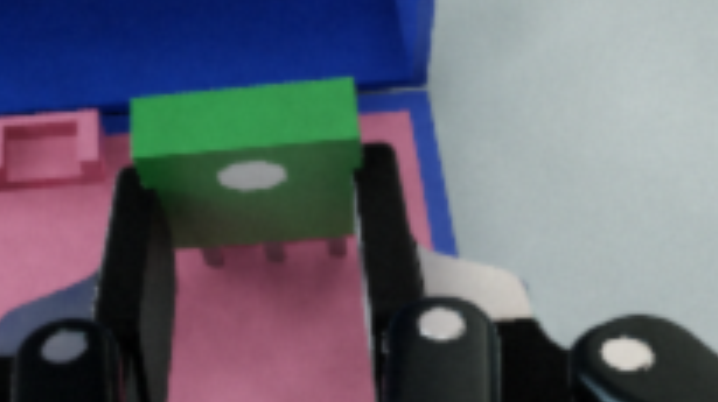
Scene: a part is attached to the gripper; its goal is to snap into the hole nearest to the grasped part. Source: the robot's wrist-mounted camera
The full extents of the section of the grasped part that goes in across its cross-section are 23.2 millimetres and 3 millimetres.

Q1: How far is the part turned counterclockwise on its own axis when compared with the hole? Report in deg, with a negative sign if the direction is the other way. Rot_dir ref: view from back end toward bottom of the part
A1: -2
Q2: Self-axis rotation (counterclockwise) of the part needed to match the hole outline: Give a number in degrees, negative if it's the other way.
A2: 2
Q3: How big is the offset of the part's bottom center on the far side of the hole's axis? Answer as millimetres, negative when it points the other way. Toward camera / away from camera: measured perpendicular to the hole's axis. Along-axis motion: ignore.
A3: -6
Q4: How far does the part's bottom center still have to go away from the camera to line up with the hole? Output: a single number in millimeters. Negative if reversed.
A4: 6
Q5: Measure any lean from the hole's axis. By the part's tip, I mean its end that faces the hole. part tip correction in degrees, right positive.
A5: -5
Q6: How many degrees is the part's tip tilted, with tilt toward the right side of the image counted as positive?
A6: 5°
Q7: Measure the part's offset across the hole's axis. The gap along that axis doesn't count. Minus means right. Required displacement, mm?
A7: -3 mm
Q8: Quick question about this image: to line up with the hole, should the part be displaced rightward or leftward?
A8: It should be displaced rightward.
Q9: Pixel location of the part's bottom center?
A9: [278, 260]
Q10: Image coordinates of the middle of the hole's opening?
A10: [297, 231]
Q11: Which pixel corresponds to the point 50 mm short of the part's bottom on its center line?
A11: [246, 130]
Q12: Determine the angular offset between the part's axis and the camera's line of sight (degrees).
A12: 20°
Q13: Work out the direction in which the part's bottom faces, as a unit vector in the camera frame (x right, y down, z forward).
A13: [0.15, 0.56, 0.82]
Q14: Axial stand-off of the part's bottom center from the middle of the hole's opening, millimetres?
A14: 1 mm
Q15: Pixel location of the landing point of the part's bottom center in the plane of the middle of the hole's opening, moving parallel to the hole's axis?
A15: [278, 263]
